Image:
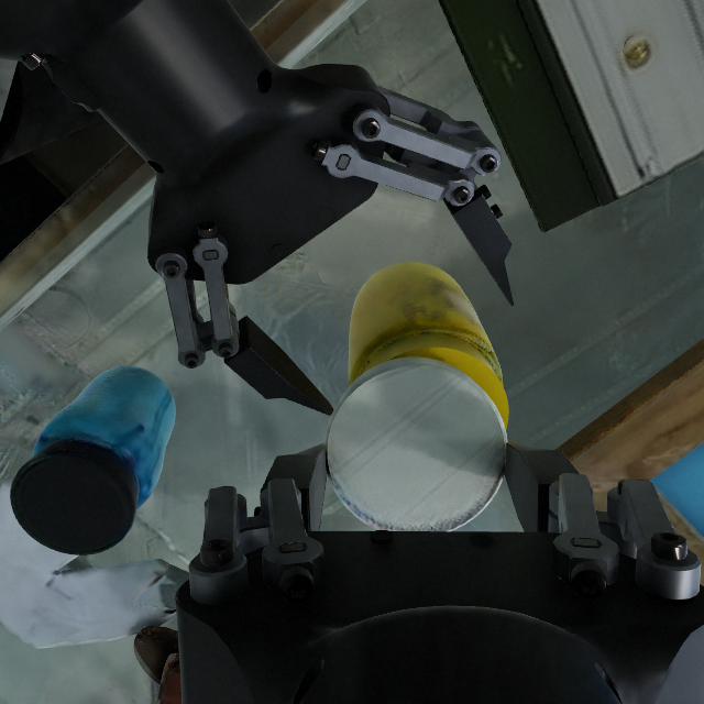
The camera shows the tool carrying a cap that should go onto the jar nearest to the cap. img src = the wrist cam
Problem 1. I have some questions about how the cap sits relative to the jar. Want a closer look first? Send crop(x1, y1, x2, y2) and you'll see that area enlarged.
crop(220, 290, 560, 630)
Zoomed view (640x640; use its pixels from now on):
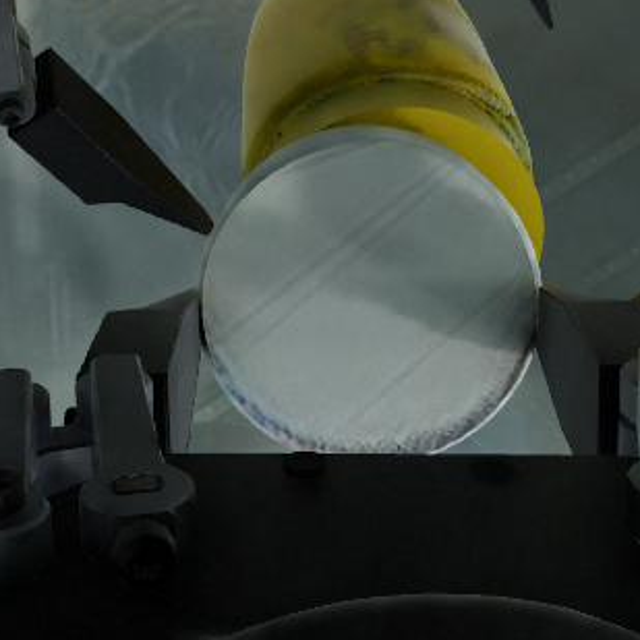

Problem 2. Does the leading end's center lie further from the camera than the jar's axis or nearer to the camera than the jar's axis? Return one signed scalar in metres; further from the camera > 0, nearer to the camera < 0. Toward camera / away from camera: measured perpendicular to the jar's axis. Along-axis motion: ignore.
0.0029

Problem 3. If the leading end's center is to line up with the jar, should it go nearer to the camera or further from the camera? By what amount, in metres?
0.0029 m nearer

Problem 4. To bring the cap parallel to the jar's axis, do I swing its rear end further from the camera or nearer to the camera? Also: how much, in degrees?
13° further

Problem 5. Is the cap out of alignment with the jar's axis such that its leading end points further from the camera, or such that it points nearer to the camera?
Further

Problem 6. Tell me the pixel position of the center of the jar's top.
(398, 240)

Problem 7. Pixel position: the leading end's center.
(364, 279)

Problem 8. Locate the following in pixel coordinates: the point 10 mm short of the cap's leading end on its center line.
(366, 296)

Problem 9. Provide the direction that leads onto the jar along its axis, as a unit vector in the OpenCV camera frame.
[0.01, -0.40, 0.92]

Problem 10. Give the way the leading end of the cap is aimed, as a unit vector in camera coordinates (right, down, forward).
[0.05, -0.18, 0.98]

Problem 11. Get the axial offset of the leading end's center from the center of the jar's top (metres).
0.0071

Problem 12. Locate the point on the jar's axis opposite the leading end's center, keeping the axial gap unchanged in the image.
(401, 259)

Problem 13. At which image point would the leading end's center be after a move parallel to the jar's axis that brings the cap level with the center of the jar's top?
(361, 259)

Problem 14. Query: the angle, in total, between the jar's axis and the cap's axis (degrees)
13

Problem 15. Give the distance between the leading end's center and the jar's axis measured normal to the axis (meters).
0.0079
